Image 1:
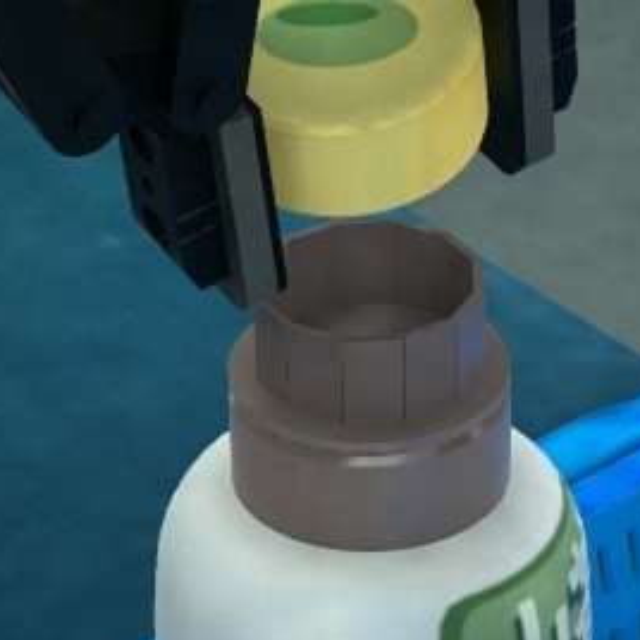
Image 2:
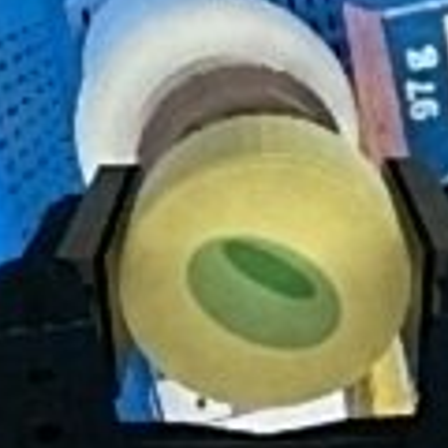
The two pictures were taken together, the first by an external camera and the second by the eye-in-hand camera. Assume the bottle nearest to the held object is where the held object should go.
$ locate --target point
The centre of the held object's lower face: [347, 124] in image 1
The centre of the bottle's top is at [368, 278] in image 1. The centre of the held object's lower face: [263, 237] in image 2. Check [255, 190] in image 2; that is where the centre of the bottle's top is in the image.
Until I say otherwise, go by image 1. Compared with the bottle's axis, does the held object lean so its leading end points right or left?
right

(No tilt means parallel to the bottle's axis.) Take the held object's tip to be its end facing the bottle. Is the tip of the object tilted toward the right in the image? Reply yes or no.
yes

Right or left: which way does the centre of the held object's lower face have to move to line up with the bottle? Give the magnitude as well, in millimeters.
2.7 mm right

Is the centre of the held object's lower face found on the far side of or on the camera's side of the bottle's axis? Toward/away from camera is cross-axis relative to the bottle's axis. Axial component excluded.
camera's side

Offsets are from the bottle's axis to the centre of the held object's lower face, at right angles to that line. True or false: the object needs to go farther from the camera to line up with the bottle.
True

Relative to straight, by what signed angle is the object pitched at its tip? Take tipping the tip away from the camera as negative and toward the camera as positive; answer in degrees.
-12°

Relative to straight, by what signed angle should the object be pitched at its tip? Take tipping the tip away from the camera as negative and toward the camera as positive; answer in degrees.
+12°

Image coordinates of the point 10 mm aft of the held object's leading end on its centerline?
[341, 72]

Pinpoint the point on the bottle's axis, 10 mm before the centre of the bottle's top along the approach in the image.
[368, 220]

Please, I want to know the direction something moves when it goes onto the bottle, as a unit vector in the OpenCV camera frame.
[0.00, 0.84, 0.54]

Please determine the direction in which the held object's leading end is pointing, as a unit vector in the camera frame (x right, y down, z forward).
[0.06, 0.70, 0.71]

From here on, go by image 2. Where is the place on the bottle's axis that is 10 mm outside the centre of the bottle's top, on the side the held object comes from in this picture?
[265, 204]

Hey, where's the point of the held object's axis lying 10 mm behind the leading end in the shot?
[264, 267]

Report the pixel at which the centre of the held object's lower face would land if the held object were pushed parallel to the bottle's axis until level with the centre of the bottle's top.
[237, 192]

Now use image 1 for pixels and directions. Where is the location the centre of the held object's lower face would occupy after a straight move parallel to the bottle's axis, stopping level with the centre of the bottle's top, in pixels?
[350, 286]

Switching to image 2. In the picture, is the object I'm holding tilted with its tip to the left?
No
